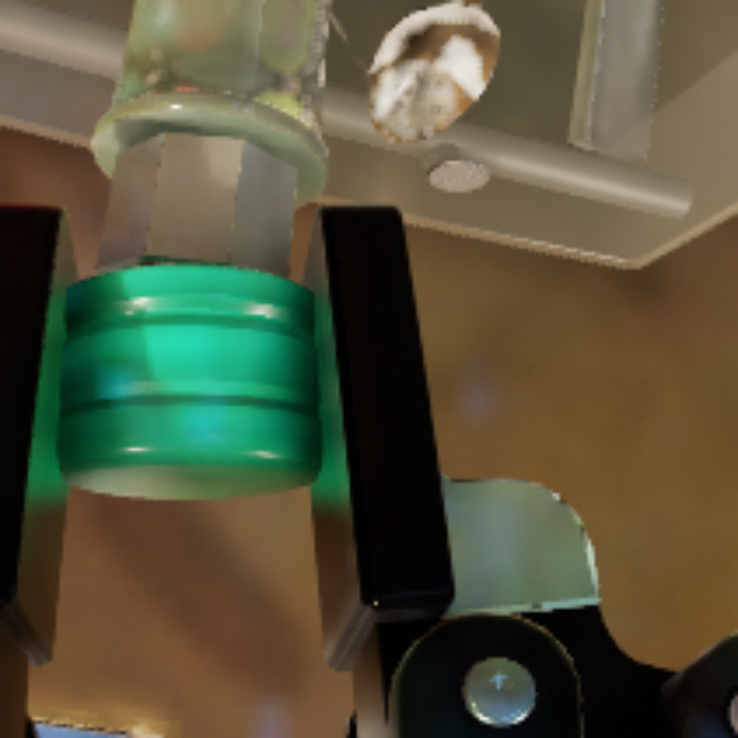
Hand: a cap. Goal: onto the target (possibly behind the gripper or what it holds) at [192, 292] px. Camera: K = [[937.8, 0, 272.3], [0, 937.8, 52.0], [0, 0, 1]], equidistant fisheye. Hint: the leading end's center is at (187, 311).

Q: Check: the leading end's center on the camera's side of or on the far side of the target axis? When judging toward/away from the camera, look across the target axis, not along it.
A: camera's side
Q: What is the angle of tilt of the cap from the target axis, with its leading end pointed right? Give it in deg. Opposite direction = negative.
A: -7
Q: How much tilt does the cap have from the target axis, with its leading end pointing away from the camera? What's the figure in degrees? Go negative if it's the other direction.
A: +1
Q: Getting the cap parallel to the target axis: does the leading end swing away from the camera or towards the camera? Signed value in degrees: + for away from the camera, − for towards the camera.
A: -1
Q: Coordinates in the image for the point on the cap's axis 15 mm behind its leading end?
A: (189, 466)
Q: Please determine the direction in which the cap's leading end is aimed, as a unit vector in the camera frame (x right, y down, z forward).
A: [-0.04, -0.82, 0.57]
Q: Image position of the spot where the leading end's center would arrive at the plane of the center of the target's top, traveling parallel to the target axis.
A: (192, 275)
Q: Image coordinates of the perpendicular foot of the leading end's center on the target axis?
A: (188, 327)
